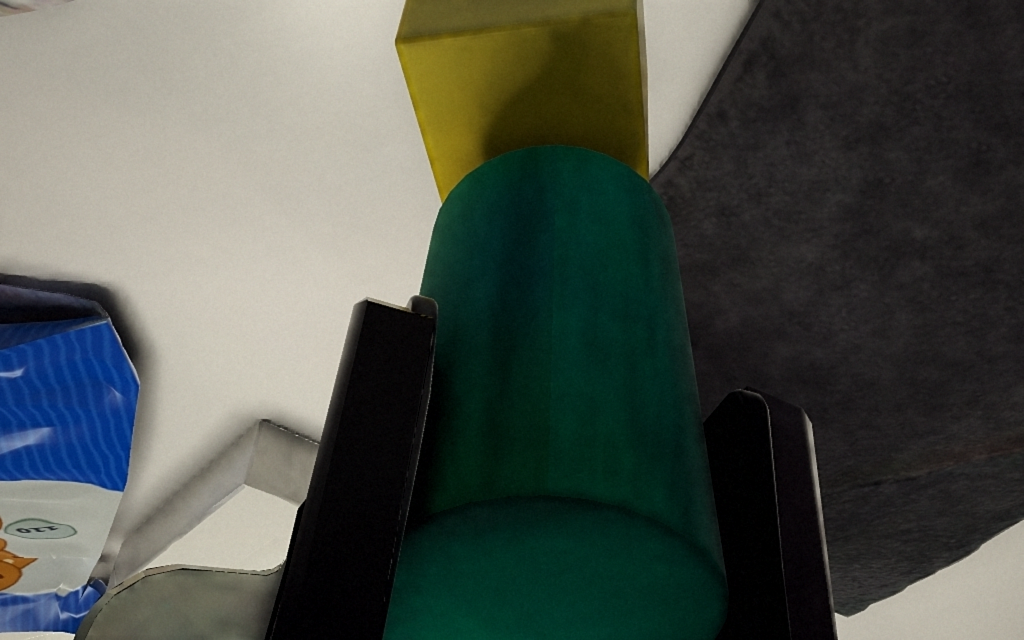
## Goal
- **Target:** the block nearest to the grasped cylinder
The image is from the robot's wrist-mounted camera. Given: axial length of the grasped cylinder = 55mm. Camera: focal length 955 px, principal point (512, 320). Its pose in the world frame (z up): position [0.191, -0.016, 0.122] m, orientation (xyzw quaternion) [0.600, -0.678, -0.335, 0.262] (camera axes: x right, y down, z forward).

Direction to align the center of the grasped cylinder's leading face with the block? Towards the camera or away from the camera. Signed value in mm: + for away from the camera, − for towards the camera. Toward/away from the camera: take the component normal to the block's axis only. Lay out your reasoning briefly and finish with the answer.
Leading end at (552, 246), block at (529, 123)
Gap along the axis ≈ 13.6 mm
Pushed straight on, it lands at (554, 175)
Its miss has a component of 51.2 px away from the camera
Scale that way ≈ 5.8 px/mm
Offset = 51.2 / 5.8 = 8.8 mm
Answer: -8.8
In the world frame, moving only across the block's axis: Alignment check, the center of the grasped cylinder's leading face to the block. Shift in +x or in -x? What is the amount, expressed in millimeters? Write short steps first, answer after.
Move right ≈ -3.6 mm, along [-0.15, -0.99, 0.00]
Move away from the camera ≈ -8.8 mm, along [-0.99, 0.15, 0.00]
x: -3.6 × -0.15 + -8.8 × -0.99 = 9.3 mm
Answer: 9.3 mm +x
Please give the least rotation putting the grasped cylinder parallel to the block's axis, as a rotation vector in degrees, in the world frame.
[-2, -11, 0]
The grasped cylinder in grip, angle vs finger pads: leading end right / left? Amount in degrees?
1° right
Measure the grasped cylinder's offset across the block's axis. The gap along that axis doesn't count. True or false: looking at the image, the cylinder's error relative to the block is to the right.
True
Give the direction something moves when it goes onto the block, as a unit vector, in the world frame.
[0.00, 0.00, -1.00]
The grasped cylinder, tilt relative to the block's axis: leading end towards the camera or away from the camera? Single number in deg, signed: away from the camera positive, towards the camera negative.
+11
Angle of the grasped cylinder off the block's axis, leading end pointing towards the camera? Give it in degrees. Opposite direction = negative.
-11
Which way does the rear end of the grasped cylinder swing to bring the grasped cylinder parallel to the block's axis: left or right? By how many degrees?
0°
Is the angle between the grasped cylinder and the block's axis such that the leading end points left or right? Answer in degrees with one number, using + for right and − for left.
0
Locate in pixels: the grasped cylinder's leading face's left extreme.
(432, 242)
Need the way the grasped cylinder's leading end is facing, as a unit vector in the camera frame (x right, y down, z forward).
[0.04, -0.63, 0.77]
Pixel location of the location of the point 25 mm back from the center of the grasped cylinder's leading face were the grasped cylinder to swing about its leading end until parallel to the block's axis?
(547, 408)
